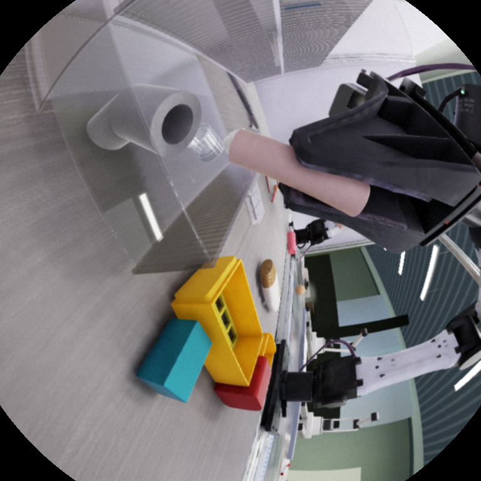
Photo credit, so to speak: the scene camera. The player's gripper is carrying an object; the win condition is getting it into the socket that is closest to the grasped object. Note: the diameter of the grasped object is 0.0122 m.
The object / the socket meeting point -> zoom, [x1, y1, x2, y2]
[140, 10, 390, 260]
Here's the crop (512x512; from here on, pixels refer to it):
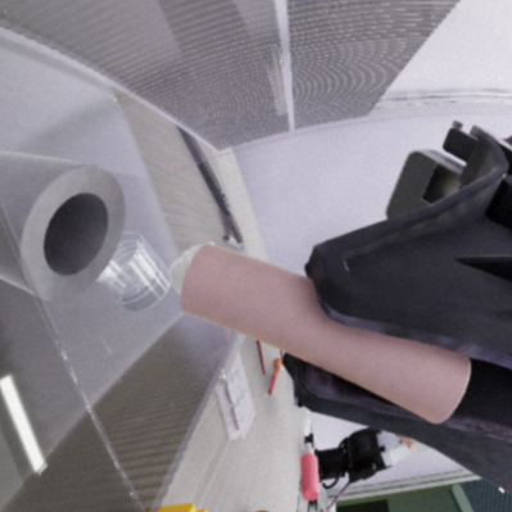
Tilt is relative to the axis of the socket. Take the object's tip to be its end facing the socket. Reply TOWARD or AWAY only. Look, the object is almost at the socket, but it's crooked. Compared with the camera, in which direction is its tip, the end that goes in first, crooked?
TOWARD
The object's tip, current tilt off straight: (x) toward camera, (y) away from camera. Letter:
x
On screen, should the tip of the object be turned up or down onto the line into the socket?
up
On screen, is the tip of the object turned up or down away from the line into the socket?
down
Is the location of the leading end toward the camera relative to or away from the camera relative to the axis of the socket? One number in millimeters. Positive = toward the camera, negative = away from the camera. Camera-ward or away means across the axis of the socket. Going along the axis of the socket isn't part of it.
0.0
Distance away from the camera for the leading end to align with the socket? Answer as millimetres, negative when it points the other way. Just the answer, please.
0.0
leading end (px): x=197, y=278
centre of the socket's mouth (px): x=77, y=234
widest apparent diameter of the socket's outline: 88 px
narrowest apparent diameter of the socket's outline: 57 px
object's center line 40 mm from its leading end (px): x=430, y=378
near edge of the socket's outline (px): x=48, y=225
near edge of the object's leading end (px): x=186, y=272
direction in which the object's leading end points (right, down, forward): [-0.90, -0.41, 0.12]
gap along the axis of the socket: 27.0 mm
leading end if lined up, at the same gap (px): x=196, y=281
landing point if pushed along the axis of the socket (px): x=78, y=232
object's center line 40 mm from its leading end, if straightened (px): x=426, y=402
